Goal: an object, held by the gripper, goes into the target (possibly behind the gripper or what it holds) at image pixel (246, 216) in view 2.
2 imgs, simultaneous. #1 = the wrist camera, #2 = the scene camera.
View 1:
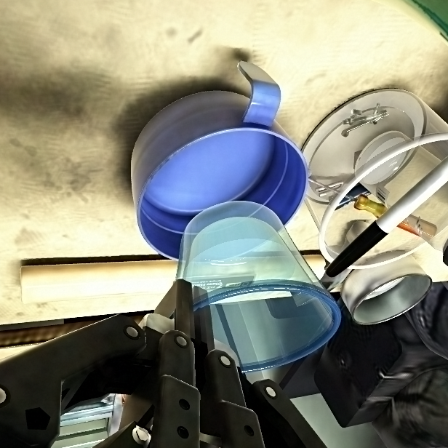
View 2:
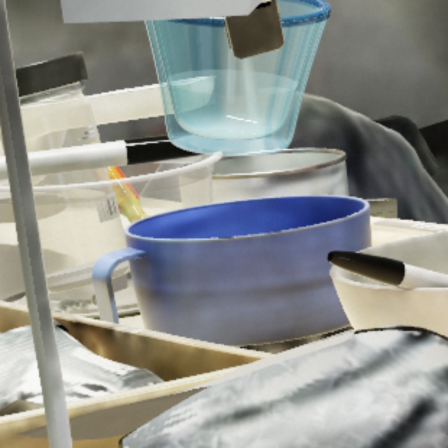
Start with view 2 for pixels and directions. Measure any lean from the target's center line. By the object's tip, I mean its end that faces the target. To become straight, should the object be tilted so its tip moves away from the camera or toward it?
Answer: It should be tilted so its tip moves toward the camera.
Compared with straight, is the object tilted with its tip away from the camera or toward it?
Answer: It's tilted with its tip away from the camera.
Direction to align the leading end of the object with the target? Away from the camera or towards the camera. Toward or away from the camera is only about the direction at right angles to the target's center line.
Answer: Away
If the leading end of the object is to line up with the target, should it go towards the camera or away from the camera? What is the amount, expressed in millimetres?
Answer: 14.9 mm away
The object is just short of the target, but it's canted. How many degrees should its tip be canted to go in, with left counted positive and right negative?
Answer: -8°
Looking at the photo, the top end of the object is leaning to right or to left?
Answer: right
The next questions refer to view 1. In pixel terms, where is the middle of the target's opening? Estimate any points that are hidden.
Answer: (225, 205)
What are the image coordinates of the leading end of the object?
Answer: (231, 232)
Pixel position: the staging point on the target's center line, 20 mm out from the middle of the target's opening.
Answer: (235, 228)
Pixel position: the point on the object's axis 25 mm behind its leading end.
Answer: (238, 271)
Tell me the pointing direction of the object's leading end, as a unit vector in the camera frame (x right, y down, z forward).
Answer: [-0.12, -0.79, 0.61]
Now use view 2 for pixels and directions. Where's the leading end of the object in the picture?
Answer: (229, 144)
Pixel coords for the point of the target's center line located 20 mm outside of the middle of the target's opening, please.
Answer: (241, 171)
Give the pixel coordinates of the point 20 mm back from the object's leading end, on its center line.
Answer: (231, 98)
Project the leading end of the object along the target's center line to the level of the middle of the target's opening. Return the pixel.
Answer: (238, 222)
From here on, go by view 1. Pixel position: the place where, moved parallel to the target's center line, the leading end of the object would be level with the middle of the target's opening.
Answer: (213, 191)
